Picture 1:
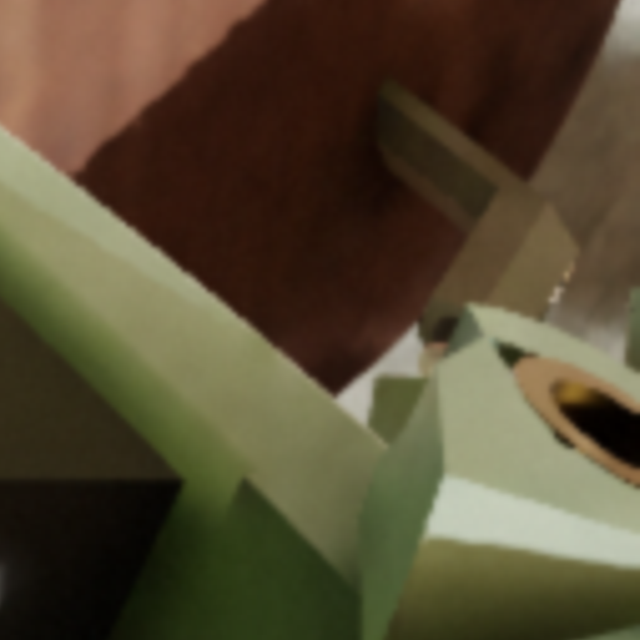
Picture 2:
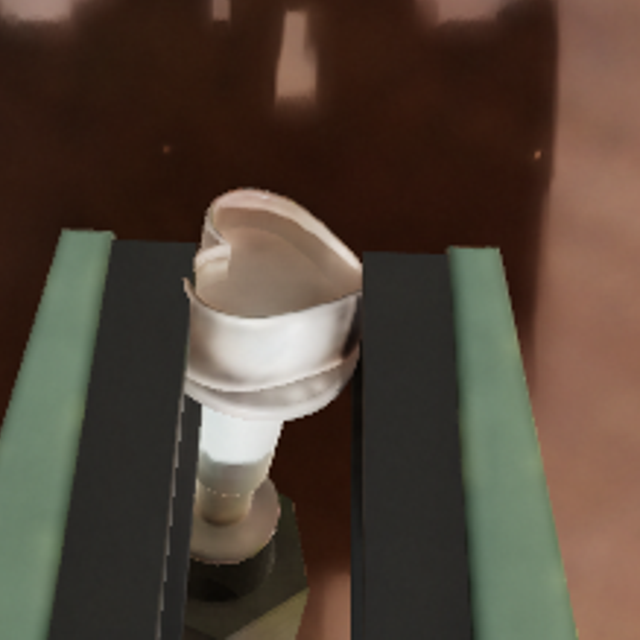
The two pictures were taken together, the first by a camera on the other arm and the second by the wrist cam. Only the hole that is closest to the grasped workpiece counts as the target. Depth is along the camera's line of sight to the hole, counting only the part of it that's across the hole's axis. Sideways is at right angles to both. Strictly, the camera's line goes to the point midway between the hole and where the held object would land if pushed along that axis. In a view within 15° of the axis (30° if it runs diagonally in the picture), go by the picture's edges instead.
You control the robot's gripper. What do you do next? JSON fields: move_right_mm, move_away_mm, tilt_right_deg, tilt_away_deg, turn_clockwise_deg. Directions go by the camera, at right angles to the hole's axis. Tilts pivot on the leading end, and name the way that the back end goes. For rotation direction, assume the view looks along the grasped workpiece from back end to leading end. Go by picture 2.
{"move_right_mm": -0.1, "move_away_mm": -0.1, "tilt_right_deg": 0, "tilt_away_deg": 7, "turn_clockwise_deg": 0}
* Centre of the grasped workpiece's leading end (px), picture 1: (449, 366)
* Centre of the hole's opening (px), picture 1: (462, 347)
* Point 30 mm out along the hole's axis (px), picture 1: (391, 454)
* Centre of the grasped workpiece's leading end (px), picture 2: (218, 512)
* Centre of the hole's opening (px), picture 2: (211, 543)
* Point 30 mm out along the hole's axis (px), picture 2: (250, 355)
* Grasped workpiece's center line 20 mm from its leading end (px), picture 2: (241, 405)
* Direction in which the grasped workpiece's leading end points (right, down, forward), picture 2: [-0.16, 0.77, 0.62]
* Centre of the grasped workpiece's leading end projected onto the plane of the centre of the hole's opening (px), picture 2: (212, 543)
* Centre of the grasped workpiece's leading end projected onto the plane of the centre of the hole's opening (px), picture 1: (462, 347)

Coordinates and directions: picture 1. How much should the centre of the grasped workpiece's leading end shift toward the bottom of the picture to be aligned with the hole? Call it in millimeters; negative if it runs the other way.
0.1

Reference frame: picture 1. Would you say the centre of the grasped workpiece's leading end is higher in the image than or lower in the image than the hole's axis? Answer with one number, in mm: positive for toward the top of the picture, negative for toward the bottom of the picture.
0.1
